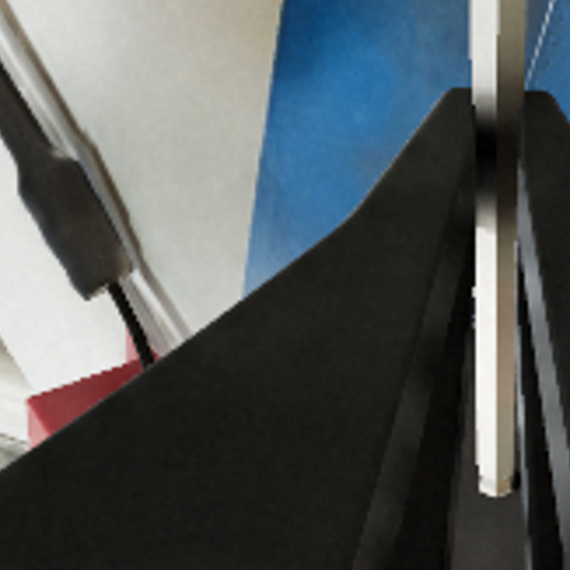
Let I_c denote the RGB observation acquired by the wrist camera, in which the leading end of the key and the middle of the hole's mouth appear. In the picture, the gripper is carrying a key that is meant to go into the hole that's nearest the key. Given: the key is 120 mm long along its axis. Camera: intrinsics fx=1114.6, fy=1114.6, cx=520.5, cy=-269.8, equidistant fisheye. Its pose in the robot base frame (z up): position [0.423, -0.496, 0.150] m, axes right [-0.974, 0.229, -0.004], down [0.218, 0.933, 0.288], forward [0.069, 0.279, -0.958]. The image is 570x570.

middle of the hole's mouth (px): x=499, y=479
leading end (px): x=496, y=487
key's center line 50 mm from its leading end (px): x=496, y=308
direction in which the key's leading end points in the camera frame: [-0.02, 0.90, 0.43]
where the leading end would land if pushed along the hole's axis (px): x=495, y=517
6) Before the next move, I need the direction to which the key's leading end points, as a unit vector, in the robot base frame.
[0.24, 0.96, -0.15]
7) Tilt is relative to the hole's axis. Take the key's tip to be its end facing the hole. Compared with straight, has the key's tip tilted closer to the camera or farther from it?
Farther from the camera.
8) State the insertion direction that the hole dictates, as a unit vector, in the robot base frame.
[0.25, 0.97, 0.00]
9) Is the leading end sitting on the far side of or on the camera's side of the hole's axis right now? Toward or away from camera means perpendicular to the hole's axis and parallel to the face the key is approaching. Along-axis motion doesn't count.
camera's side
